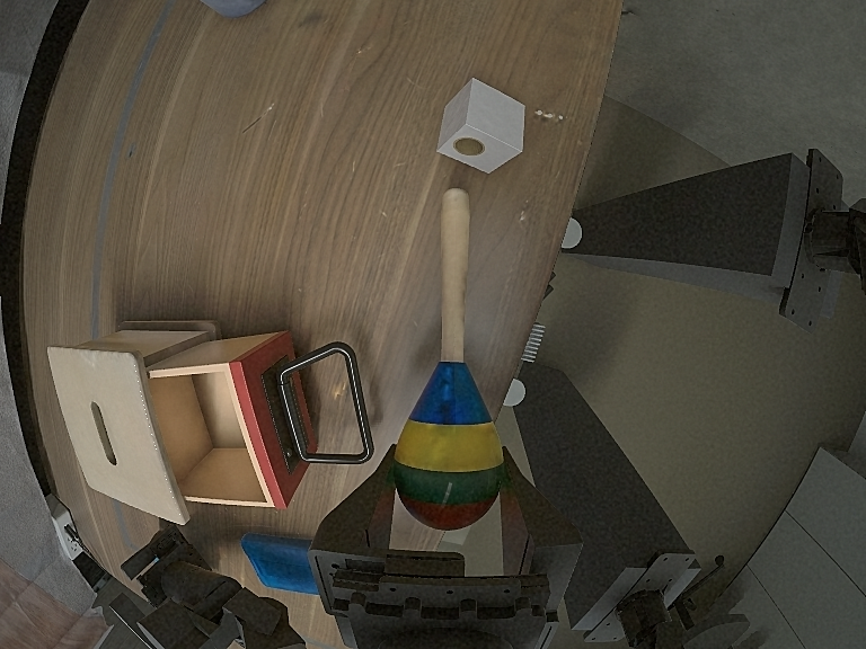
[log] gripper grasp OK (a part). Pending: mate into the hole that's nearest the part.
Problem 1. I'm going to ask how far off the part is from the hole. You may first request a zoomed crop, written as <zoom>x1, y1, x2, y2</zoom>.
<zoom>370, 110, 560, 300</zoom>
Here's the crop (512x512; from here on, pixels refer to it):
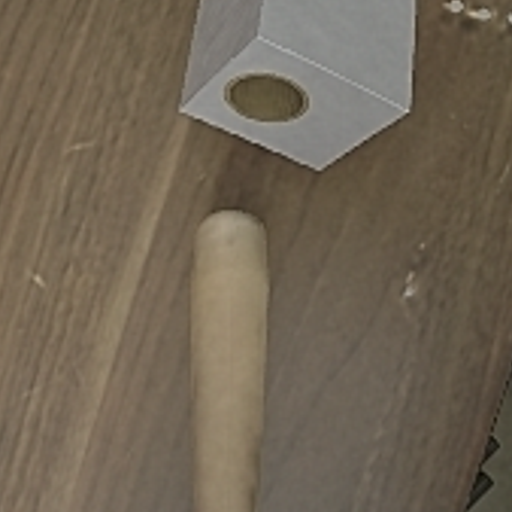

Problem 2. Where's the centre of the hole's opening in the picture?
[266, 98]

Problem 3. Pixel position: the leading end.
[230, 220]

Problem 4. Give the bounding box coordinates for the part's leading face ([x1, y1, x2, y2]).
[199, 205, 262, 234]

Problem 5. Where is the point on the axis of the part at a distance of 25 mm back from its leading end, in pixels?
[229, 324]

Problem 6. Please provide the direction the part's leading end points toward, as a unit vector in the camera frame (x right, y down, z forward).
[0.03, -0.99, 0.13]

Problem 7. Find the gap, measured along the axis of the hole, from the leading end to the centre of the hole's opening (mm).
32.4

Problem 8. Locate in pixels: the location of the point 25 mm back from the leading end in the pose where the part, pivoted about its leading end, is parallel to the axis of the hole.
[215, 322]

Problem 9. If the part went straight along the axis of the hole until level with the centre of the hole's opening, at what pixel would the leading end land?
[248, 103]

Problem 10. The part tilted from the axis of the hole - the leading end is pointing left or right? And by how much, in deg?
7° left

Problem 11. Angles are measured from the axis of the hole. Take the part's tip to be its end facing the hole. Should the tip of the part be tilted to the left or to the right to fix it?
The tip should be tilted to the right.

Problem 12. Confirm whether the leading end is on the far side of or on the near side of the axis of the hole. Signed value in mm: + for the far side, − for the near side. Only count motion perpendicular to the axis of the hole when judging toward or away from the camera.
3.1
